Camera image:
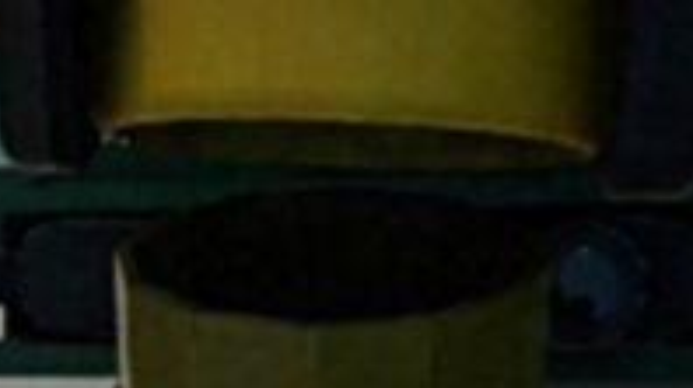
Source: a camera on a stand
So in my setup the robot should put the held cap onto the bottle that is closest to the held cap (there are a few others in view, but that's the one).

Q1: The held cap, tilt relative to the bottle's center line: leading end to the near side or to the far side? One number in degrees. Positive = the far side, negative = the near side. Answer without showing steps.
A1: -20

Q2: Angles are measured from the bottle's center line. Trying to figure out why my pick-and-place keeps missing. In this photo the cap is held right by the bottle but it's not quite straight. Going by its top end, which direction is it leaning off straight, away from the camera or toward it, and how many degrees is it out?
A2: Away from the camera, 20°

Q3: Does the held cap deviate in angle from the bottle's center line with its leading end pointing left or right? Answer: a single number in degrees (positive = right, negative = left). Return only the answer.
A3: -2

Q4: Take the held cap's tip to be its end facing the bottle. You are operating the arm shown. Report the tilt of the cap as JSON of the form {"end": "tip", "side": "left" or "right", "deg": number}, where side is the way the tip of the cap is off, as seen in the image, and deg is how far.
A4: {"end": "tip", "side": "left", "deg": 2}

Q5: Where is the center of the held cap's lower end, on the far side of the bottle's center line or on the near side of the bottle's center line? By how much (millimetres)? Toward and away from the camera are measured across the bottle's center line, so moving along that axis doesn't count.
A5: Near side, 0.4 mm
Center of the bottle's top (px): (330, 248)
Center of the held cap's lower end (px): (342, 149)
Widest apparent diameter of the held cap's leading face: 530 px
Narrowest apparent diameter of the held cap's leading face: 50 px
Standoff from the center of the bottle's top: 8.3 mm
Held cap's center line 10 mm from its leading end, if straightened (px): (347, 18)
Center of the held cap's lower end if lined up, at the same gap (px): (333, 147)
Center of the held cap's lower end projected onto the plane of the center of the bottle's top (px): (338, 250)
